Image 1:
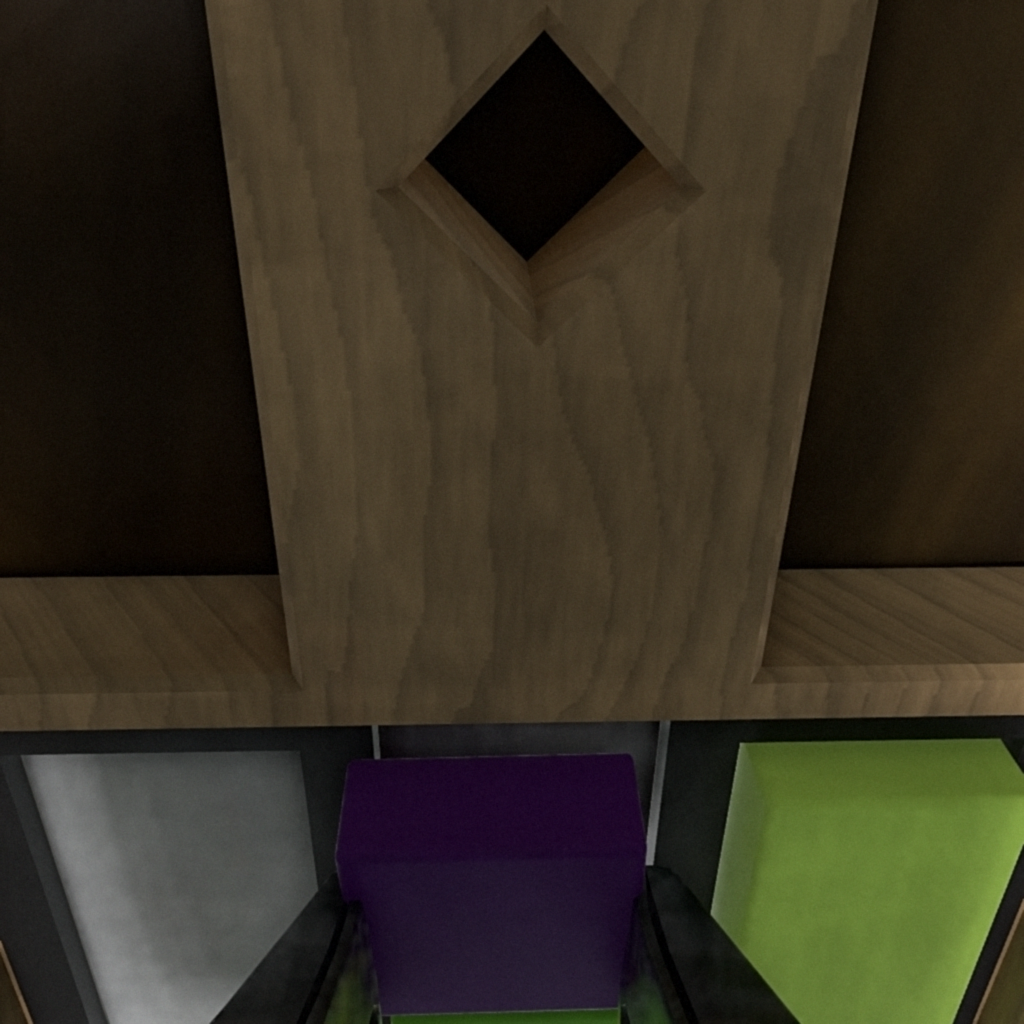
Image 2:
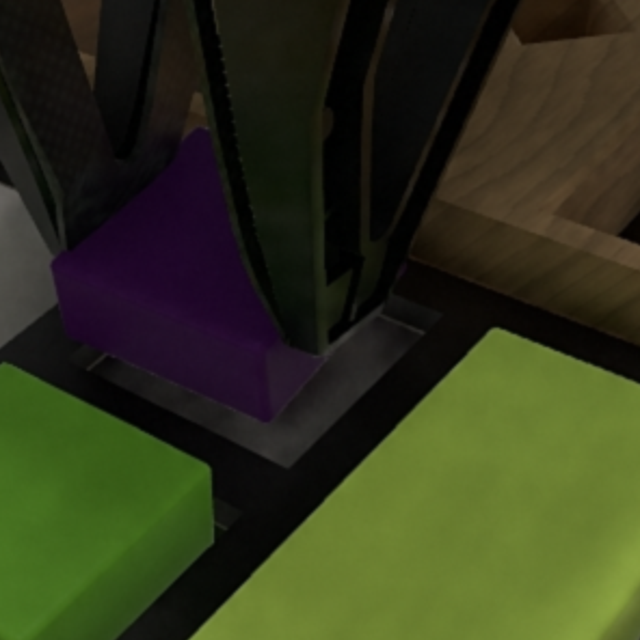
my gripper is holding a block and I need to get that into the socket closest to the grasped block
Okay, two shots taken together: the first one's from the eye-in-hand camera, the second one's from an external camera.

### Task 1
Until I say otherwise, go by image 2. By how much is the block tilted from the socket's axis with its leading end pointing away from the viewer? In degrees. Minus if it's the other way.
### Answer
4
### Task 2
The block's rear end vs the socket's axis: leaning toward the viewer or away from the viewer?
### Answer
Toward
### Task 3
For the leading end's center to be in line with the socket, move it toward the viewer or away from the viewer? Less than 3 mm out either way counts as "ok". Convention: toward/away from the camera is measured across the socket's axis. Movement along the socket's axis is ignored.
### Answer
ok
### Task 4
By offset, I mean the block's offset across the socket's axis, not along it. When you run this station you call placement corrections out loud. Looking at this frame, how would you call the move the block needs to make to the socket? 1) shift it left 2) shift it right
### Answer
2
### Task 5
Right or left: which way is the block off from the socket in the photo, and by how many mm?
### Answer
Left, 2.0 mm
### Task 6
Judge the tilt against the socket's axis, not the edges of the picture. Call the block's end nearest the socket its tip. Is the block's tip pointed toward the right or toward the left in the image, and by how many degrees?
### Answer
Toward the right, 4°
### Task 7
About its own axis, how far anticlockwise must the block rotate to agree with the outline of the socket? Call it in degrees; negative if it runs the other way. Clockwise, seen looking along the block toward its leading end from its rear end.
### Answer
-1
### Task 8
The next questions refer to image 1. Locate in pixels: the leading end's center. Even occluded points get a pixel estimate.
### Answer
[493, 840]
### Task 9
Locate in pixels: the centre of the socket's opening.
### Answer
[519, 820]
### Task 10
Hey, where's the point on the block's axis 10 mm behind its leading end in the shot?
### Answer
[494, 930]
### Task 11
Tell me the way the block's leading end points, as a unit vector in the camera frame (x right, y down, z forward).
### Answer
[-0.02, -0.59, 0.81]
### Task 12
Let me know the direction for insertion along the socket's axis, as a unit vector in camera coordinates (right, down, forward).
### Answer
[-0.03, -0.50, 0.86]
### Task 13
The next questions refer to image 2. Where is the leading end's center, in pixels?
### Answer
[235, 304]
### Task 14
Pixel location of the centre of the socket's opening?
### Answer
[254, 337]
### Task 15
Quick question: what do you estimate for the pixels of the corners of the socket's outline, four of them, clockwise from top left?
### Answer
[63, 359], [226, 227], [445, 314], [288, 469]
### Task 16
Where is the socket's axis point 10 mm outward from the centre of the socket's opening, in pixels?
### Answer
[252, 264]
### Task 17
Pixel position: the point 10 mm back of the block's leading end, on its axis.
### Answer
[226, 234]
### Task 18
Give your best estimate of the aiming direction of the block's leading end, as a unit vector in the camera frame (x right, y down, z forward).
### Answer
[0.16, 0.69, 0.71]
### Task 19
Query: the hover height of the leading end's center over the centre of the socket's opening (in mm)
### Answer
3.0 mm
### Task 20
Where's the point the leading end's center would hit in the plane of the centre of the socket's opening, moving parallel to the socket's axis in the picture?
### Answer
[236, 325]
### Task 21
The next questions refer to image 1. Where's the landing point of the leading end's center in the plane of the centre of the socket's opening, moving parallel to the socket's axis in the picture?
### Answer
[492, 818]
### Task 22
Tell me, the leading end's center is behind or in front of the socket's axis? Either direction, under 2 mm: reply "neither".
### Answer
neither
